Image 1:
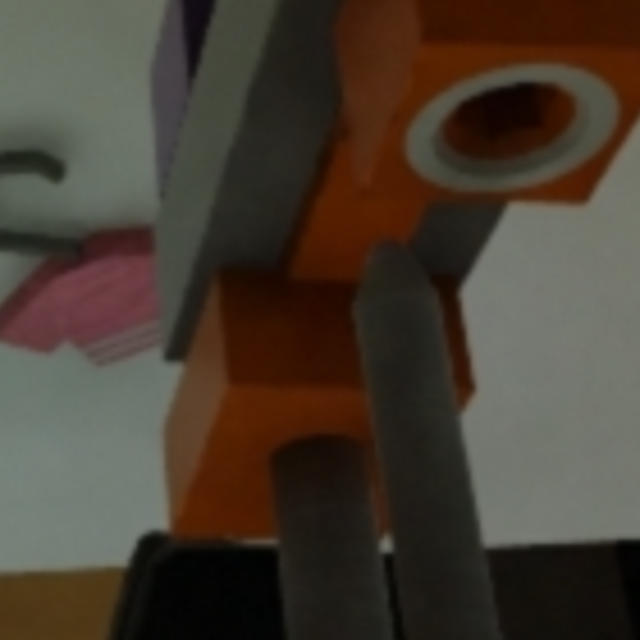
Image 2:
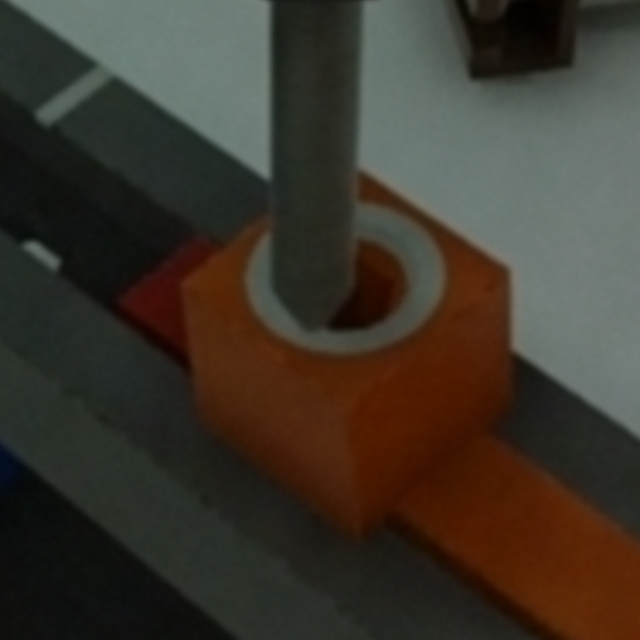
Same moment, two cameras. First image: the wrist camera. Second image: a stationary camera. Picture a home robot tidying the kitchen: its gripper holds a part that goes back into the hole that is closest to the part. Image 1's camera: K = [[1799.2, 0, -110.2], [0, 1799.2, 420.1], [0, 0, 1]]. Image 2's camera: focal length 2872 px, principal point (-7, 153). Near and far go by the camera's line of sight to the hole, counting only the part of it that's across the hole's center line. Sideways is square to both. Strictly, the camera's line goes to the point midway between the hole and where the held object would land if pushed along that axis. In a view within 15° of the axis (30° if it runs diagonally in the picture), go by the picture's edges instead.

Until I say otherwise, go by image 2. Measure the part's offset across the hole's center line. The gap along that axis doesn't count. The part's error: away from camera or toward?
Toward the camera.

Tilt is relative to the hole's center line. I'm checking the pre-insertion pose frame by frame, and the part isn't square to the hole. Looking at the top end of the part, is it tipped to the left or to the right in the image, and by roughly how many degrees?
To the right, about 3.7°

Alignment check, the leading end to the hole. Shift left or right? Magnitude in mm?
Right, 2.7 mm

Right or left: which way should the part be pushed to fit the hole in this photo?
It should be pushed to the right.
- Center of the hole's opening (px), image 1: (510, 131)
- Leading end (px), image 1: (385, 243)
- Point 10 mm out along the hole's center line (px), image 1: (532, 244)
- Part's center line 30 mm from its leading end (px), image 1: (451, 628)
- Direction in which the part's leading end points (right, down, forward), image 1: [-0.03, -0.90, 0.44]
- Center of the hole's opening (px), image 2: (344, 275)
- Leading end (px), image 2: (311, 322)
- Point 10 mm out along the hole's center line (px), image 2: (338, 188)
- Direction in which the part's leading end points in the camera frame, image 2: [0.07, 0.67, 0.74]
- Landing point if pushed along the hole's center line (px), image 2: (315, 378)
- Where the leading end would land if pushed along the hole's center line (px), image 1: (374, 171)
